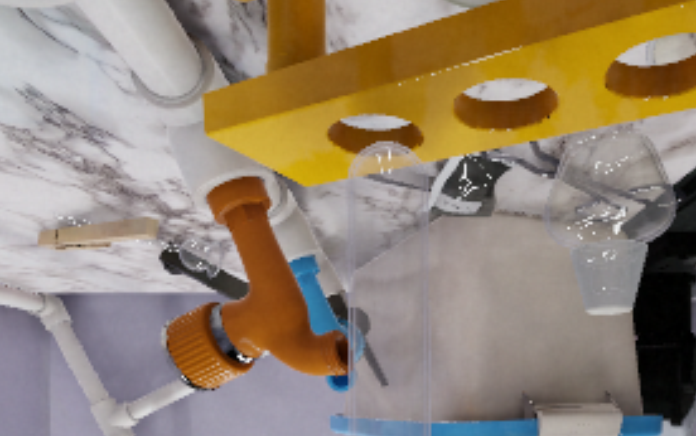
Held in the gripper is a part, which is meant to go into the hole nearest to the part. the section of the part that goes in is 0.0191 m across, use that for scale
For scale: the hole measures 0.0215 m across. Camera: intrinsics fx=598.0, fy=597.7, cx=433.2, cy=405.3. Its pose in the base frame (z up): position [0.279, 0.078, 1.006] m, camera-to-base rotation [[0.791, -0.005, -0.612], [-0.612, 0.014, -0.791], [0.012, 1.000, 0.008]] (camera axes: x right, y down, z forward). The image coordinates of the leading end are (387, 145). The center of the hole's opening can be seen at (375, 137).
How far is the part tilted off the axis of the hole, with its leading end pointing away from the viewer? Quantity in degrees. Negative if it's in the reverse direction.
0
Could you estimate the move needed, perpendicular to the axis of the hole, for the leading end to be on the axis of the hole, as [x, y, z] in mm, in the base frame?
[0.2, 4.3, 0.0]
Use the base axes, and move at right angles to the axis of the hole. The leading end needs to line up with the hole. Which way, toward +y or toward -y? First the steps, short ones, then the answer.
Move to the right ≈ -2.8 mm, along [0.74, -0.67, 0.00]
Move away from the viewer ≈ -3.3 mm, along [-0.67, -0.74, 0.00]
y: -2.8 × -0.67 + -3.3 × -0.74 = 4.3 mm
Answer: +y
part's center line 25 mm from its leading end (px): (388, 249)
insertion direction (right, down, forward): [-0.01, -1.00, -0.01]
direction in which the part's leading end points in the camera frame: [-0.01, -1.00, 0.00]
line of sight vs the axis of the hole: 66°
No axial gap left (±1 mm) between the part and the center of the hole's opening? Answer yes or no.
yes
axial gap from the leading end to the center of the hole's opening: 0.4 mm
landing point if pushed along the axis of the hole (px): (387, 143)
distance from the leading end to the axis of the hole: 4.3 mm
